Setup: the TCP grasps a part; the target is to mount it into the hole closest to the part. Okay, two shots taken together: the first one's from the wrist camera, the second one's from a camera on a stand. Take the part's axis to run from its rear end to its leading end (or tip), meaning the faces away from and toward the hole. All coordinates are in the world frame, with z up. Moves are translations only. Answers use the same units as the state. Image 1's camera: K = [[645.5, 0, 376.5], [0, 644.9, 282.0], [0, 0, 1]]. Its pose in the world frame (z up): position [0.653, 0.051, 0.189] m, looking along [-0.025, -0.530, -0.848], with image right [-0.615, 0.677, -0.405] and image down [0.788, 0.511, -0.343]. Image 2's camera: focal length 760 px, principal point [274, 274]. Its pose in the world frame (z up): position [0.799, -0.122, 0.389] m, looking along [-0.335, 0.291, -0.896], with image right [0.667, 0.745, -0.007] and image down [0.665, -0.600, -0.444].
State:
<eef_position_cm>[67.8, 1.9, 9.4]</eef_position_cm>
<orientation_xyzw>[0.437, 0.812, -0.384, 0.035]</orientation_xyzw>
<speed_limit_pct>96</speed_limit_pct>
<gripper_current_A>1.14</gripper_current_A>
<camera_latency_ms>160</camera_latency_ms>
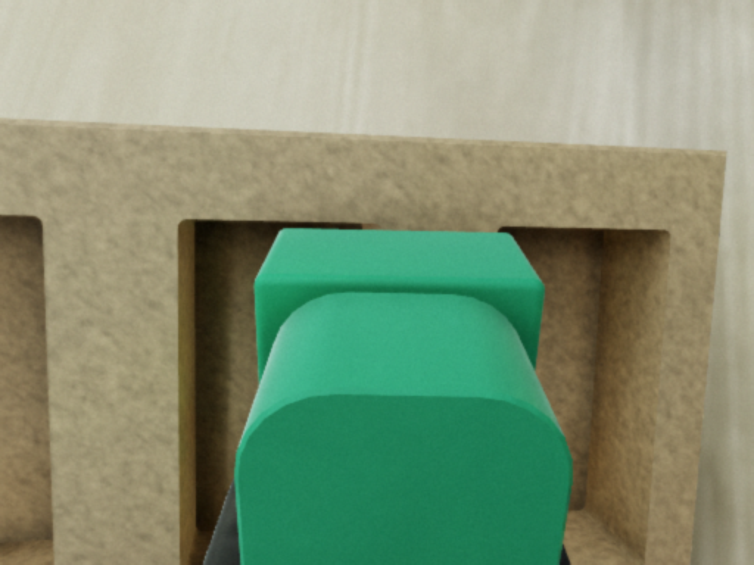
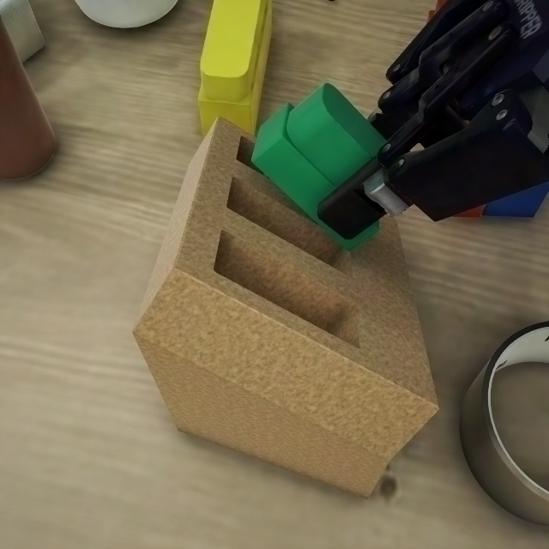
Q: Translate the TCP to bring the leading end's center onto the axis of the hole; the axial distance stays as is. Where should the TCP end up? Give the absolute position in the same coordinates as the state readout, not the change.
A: [68.9, 1.0, 10.2]

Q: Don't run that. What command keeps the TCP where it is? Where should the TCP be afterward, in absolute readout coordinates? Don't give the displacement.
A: [67.8, 1.9, 9.4]
